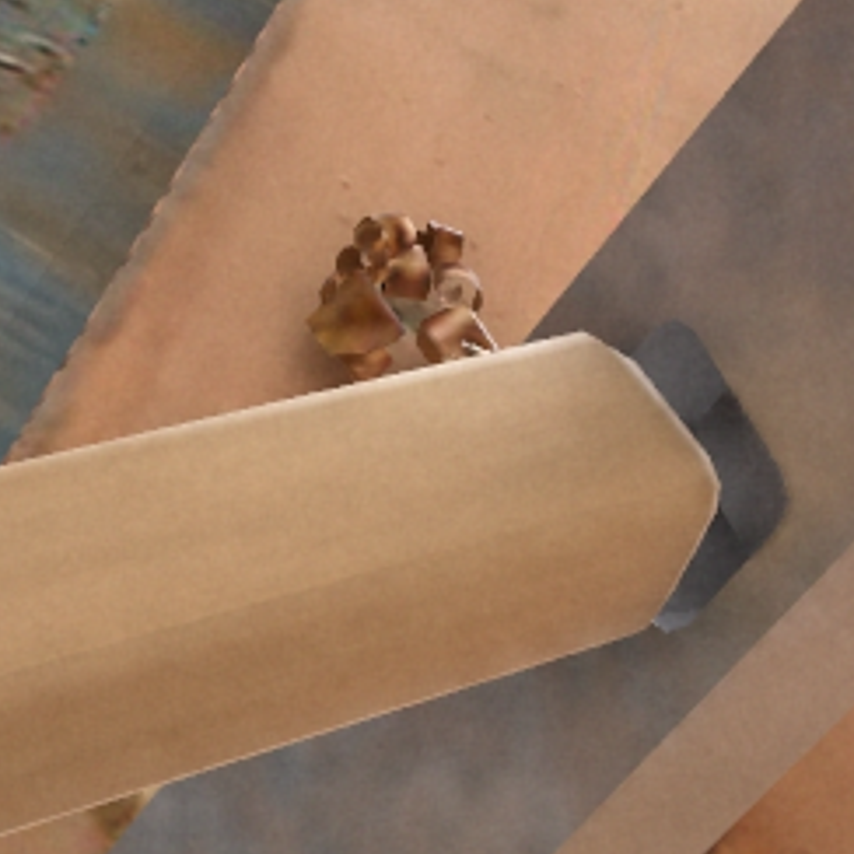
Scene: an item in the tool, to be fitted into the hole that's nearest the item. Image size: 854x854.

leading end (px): (638, 474)
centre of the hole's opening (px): (671, 475)
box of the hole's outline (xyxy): [551, 301, 801, 649]
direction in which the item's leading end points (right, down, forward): [0.72, -0.15, 0.68]
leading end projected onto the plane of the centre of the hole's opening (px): (671, 472)
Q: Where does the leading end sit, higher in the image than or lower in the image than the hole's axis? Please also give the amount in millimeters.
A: 0.3 mm higher
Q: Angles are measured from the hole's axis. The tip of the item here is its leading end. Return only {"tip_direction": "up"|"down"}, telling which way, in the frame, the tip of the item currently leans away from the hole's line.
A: {"tip_direction": "up"}
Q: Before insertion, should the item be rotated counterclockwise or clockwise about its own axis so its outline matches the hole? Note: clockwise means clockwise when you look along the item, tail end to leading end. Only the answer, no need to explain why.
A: clockwise
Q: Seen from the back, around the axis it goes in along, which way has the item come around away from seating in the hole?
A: Counterclockwise
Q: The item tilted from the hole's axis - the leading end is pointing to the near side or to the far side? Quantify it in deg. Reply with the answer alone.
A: 8° to the near side
